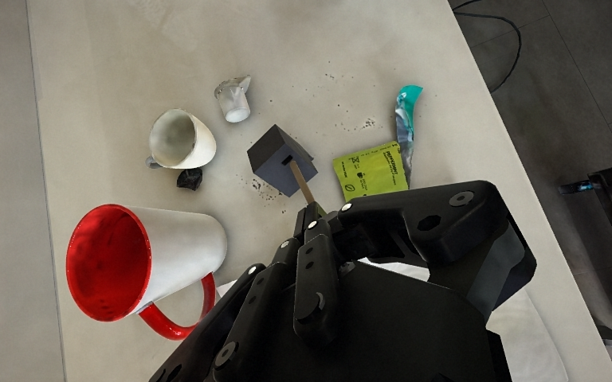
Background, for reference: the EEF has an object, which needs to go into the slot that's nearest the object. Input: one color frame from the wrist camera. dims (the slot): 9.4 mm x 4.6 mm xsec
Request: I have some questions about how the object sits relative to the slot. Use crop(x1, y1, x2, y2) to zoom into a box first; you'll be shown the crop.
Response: crop(240, 110, 340, 210)
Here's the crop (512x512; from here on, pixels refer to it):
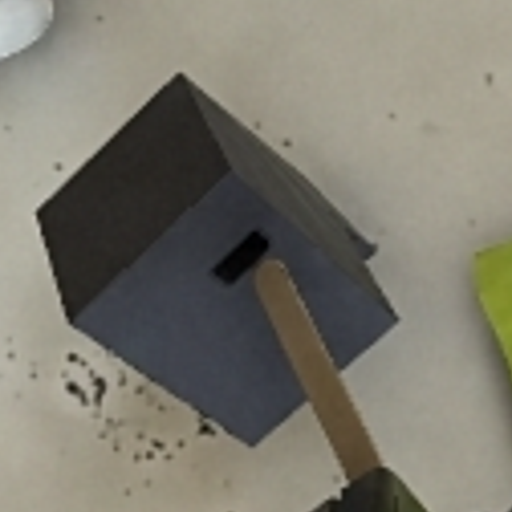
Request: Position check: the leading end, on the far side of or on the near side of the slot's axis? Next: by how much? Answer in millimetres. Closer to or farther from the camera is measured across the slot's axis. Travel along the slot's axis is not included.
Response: Far side, 2.1 mm
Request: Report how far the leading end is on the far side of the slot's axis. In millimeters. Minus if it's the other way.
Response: +2.1
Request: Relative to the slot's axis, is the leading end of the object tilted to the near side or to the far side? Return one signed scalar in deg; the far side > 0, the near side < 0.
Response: -10
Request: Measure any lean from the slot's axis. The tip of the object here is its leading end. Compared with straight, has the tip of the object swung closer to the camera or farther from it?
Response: closer
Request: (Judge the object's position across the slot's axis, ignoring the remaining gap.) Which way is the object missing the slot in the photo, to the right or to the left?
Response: It's missing it to the right.
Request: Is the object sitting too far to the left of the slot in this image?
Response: No
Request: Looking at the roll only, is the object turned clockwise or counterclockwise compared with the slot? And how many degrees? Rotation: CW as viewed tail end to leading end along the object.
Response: Unclear from this view: somewhere between 10° clockwise and 20° counterclockwise. A closer look or another angle would help.
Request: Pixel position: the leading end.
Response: [263, 265]
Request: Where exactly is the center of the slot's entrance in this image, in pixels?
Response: [242, 258]
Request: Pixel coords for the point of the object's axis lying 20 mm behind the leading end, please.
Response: [308, 358]
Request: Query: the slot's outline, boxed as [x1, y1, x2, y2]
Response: [213, 231, 269, 283]
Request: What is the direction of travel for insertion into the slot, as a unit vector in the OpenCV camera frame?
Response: [-0.32, -0.63, 0.71]
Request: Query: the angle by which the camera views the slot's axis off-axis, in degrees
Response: 37°
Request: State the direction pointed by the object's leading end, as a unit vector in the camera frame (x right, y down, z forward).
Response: [-0.36, -0.74, 0.57]
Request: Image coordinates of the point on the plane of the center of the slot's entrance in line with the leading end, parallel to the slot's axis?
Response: [261, 261]
